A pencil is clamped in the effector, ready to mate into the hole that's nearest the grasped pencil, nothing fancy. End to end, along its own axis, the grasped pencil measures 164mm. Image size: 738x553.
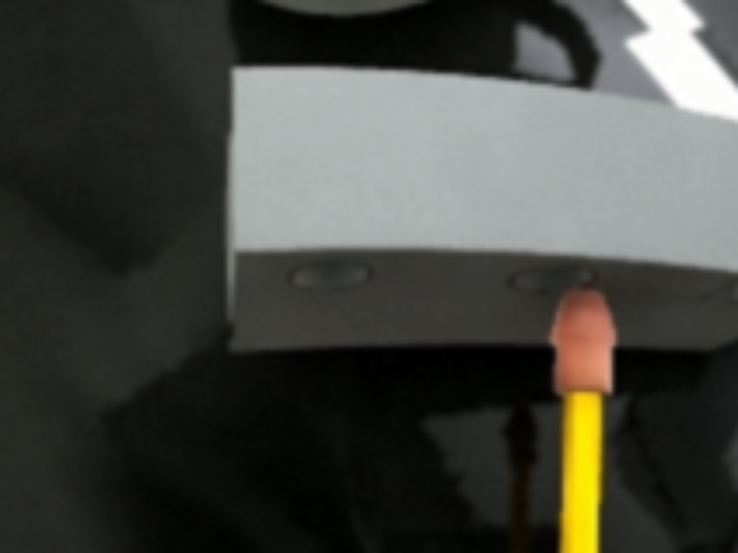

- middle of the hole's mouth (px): (552, 279)
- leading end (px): (583, 291)
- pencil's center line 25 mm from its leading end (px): (582, 406)
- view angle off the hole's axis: 71°
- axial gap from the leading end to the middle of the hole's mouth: 3 mm
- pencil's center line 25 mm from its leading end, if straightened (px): (596, 405)
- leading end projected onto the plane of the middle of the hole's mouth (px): (582, 280)
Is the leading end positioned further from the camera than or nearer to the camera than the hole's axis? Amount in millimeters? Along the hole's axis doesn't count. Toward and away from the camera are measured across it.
Hard to tell from this view: somewhere between 6 mm nearer and 5 mm further. I'd look again from closer, or from another side.
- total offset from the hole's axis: 7 mm
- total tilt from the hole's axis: 7°
